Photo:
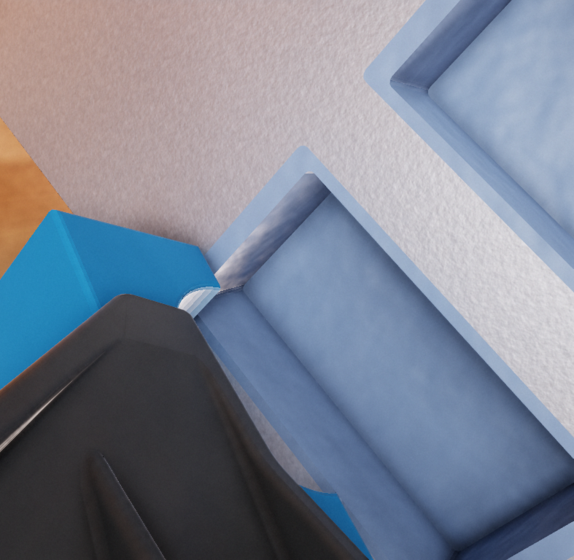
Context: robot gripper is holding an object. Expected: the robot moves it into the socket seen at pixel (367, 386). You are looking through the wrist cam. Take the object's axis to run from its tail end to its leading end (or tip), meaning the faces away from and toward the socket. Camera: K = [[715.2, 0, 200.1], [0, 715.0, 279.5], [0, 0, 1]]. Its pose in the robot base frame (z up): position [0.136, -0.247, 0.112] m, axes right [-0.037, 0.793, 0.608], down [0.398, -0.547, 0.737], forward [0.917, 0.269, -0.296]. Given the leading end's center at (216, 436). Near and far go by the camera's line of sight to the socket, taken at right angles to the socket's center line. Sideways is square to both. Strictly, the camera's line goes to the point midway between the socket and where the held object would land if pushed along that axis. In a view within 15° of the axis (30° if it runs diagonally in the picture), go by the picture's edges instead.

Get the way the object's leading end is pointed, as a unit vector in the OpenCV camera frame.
[0.69, 0.14, 0.71]

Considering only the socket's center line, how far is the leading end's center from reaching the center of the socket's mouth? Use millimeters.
10.7 mm

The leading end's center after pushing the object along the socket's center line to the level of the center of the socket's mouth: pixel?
(249, 417)

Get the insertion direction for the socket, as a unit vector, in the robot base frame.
[0.67, 0.74, 0.00]

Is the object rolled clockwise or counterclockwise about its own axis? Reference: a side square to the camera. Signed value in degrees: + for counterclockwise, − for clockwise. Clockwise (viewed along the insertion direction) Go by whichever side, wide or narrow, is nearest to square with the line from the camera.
32

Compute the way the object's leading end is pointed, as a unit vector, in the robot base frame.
[0.68, 0.66, 0.32]

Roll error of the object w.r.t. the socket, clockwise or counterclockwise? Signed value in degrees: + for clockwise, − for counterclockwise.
-1

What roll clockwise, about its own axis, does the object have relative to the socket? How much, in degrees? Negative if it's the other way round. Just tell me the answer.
-1

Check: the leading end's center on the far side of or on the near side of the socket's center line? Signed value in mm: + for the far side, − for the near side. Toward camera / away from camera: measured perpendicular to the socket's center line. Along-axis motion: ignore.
22.3

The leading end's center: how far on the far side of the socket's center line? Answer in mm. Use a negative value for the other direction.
22.3

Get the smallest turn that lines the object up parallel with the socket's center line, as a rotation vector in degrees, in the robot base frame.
[-14, 12, 3]

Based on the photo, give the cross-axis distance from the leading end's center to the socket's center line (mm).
23.0 mm
